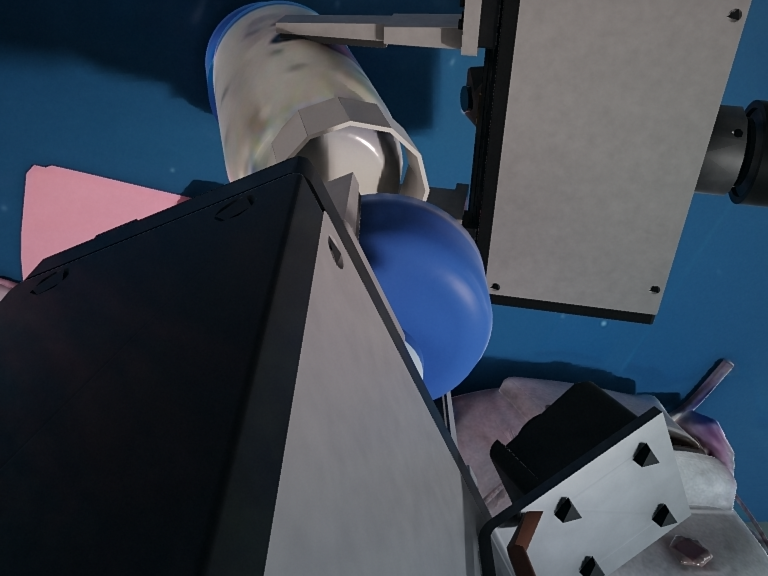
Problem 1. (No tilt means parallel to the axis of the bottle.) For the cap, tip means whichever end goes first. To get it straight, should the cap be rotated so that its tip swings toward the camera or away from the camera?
Toward the camera
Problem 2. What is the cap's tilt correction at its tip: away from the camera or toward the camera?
The tip needs 6° toward the camera.
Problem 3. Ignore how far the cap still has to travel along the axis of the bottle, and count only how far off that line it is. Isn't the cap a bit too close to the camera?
No
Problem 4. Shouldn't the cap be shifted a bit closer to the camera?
Yes
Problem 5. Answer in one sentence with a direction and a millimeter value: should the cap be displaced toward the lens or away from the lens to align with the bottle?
It should be displaced 8 mm toward the lens.
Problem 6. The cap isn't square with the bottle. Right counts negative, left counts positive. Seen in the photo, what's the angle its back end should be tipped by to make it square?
-14°
